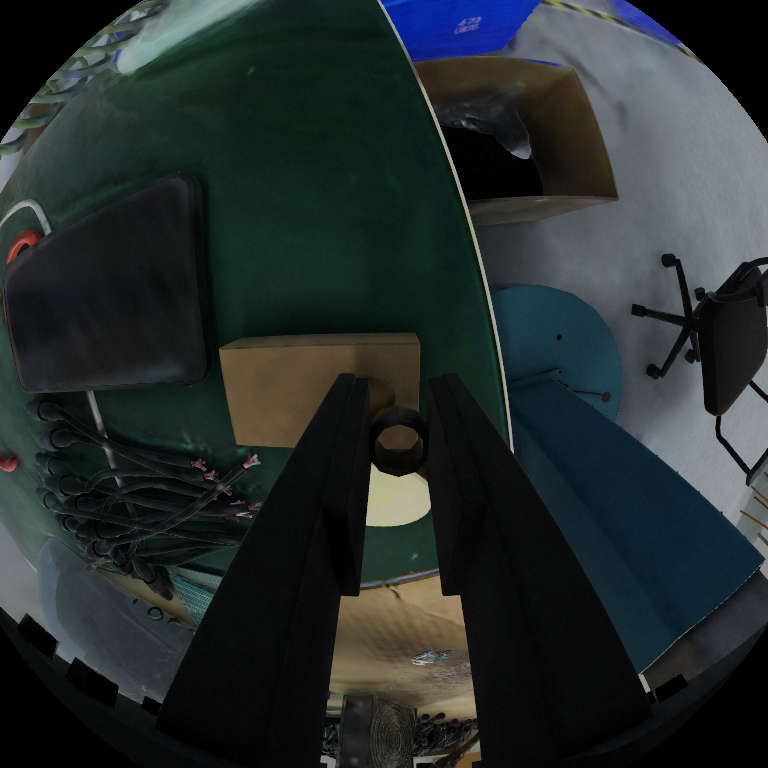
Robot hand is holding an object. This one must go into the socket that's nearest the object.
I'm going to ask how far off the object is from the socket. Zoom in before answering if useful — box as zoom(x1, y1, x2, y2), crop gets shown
zoom(310, 330, 500, 520)
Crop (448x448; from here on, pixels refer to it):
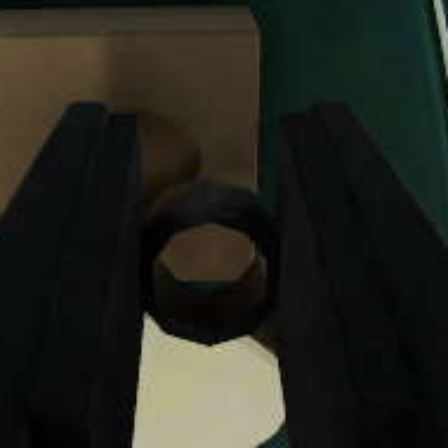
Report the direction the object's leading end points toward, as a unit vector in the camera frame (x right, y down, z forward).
[0.03, -0.17, 0.98]
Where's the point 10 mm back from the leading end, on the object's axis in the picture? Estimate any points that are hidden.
[209, 275]
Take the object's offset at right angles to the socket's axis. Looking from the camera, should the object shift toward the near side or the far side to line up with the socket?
Near side
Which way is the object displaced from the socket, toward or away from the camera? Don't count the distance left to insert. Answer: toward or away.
away
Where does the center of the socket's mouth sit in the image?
[133, 171]
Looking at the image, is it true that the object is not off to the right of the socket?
No
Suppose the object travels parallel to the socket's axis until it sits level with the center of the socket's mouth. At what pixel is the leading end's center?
[205, 196]
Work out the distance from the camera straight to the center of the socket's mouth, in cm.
9.0 cm
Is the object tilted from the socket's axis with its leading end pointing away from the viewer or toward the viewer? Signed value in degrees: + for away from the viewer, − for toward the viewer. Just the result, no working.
+9
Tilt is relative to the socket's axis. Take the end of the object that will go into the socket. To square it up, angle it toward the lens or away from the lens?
Toward the lens
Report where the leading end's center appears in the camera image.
[207, 242]
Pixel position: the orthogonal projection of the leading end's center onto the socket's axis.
[126, 214]
